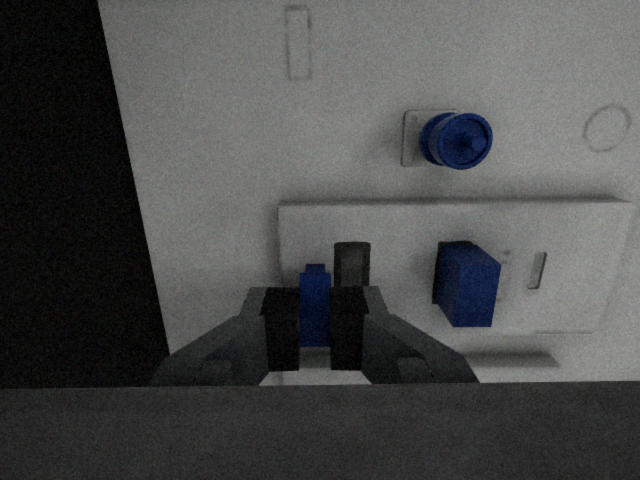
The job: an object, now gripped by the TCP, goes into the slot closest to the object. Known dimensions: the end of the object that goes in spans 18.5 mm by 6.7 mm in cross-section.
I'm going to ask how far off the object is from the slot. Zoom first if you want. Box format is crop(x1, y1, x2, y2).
crop(230, 230, 370, 370)
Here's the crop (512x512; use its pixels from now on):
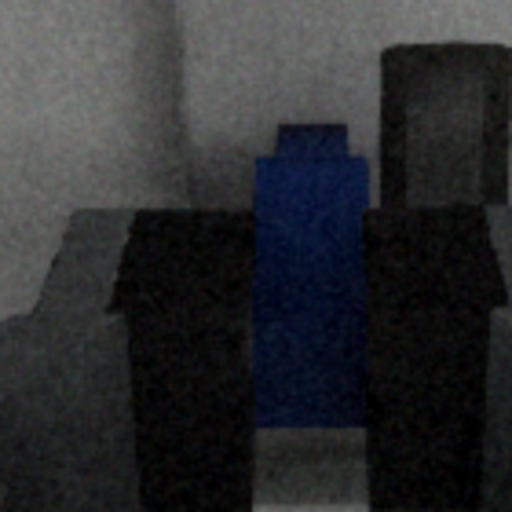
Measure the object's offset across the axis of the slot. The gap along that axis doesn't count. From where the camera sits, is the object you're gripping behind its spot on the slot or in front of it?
Behind
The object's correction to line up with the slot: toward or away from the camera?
Toward
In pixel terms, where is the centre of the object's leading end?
(312, 209)
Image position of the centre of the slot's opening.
(445, 163)
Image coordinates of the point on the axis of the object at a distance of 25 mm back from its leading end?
(309, 366)
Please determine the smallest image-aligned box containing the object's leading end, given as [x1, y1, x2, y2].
[277, 123, 347, 291]
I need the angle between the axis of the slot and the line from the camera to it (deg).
25.9°
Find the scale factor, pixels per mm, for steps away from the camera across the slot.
9.4
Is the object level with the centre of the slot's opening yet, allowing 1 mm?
yes
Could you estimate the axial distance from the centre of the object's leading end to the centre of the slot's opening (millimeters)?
0.5 mm
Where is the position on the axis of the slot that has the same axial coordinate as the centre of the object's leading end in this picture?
(445, 165)
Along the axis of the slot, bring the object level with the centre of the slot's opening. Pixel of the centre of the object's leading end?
(312, 207)
